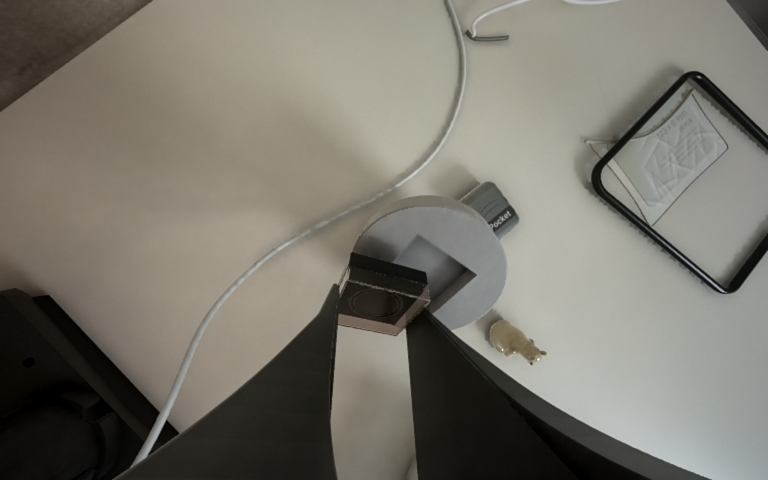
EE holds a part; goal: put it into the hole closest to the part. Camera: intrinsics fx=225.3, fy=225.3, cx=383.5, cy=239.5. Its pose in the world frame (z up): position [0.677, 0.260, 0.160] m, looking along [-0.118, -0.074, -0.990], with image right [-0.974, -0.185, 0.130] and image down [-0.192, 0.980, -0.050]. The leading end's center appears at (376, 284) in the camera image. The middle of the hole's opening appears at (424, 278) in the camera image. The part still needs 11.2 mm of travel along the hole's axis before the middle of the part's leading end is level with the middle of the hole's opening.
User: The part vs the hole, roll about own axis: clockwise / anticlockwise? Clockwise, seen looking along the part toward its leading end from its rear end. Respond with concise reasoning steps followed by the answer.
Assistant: Across its leading end, its midline runs from (341, 275) to (410, 292)
Matched to the hole, that would run from (343, 270) to (406, 295)
So it's rolled about 12° anticlockwise
=> anticlockwise

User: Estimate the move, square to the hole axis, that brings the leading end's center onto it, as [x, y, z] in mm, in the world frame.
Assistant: [-26.4, -1.4, 5.8]

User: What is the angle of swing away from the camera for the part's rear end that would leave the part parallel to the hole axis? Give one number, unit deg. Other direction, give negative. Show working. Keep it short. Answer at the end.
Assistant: Leading end at (376, 284)
10 mm back along its center line: (376, 299)
If it were straight, that would be at (373, 295)
The difference has a component of 3.7 px further from the camera
At about 1.44 px/mm, that's 3.7 / 1.44 = 2.6 mm
Its rear end leans asin(2.6 / 10) = 15° that way, so its leading end points nearer to the camera
=> -15

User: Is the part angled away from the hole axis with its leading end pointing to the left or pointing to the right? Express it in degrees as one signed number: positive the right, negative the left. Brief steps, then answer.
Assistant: Leading end at (376, 284)
10 mm back along its center line: (376, 299)
If it were straight, that would be at (373, 295)
The difference has a component of 2.5 px to the right
At about 1.87 px/mm, that's 2.5 / 1.87 = 1.3 mm
Its rear end leans asin(1.3 / 10) = 7° that way, so its leading end points to the left
=> -7

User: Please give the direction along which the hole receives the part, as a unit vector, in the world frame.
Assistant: [-0.15, -0.53, -0.83]

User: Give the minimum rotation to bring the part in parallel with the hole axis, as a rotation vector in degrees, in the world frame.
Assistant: [13, 7, -7]

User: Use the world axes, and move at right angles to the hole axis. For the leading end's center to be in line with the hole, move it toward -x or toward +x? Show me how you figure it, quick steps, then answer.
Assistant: Move to the right ≈ 27.1 mm, along [-0.97, -0.06, 0.22]
Move further from the camera ≈ 0.3 mm, along [-0.17, 0.84, -0.51]
x: 27.1 × -0.97 + 0.3 × -0.17 = -26.3 mm
=> -x

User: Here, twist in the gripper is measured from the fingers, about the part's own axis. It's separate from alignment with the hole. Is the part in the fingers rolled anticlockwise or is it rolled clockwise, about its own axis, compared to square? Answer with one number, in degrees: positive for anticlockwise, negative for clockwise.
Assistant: 0

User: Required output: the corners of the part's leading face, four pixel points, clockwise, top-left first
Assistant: (351, 250), (426, 271), (396, 309), (333, 295)

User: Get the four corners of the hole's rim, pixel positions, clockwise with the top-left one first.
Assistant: (417, 233), (478, 275), (429, 316), (375, 282)

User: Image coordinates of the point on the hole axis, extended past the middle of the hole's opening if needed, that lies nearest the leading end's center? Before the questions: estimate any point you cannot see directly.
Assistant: (424, 291)

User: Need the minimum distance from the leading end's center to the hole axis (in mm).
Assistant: 27.1
